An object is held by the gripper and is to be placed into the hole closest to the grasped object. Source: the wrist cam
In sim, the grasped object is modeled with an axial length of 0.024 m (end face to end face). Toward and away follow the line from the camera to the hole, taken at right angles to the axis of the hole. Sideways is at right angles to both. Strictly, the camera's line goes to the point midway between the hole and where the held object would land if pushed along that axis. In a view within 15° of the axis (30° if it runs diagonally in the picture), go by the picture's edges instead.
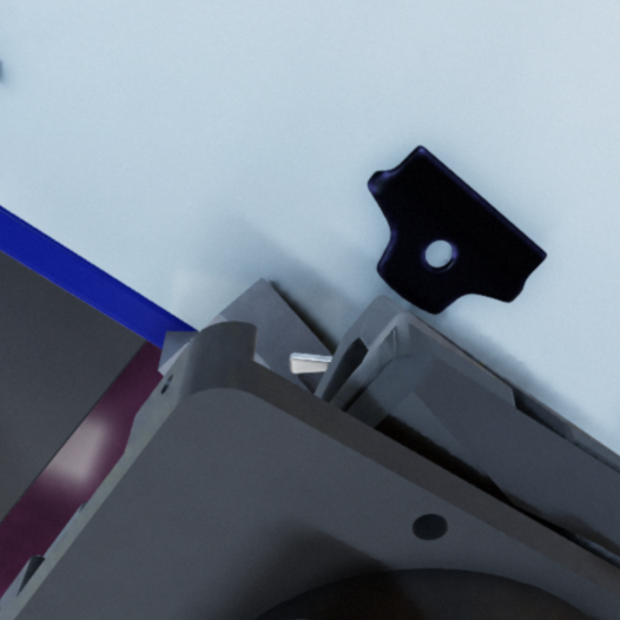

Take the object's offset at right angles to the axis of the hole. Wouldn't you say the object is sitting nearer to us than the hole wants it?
Yes
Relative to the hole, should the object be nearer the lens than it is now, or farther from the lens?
Farther
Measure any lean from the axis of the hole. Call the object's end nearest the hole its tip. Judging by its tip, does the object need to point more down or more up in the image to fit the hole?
up
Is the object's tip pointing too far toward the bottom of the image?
Yes
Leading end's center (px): (324,392)
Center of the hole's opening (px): (338,404)
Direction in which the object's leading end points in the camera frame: [-0.60, 0.55, 0.58]
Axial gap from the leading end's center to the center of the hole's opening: 2.8 mm
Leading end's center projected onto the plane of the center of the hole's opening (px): (317,398)
